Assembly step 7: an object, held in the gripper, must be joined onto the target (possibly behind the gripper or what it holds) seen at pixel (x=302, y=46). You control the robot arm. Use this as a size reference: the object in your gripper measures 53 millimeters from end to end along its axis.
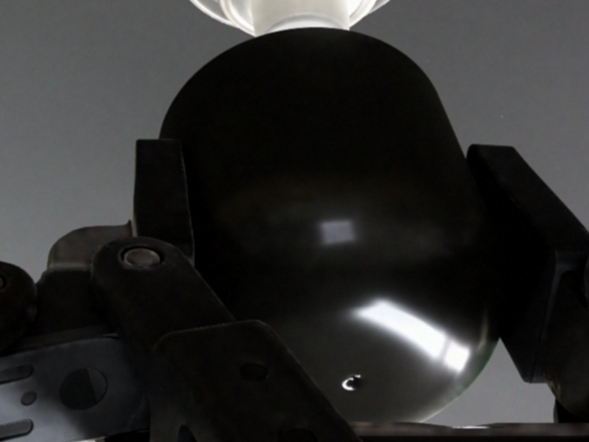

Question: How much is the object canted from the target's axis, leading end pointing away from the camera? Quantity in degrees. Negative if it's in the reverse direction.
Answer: +21
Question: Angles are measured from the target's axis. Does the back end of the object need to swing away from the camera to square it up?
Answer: Yes
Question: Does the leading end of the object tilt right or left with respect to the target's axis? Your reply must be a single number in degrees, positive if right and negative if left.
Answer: -5
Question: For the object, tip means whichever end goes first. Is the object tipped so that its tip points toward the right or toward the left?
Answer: Its tip points toward the left.
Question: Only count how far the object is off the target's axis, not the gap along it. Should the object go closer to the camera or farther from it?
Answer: Closer
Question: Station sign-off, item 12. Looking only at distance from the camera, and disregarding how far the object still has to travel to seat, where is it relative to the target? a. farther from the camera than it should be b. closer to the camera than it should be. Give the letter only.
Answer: a
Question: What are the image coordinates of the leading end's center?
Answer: (300, 151)
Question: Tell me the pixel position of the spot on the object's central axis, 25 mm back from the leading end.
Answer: (322, 244)
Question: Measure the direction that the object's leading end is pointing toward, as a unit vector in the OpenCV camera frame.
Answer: [-0.01, -0.57, 0.82]
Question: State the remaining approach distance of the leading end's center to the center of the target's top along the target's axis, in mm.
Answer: 21.7 mm
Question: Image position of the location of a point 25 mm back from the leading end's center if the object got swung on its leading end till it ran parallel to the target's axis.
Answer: (310, 278)
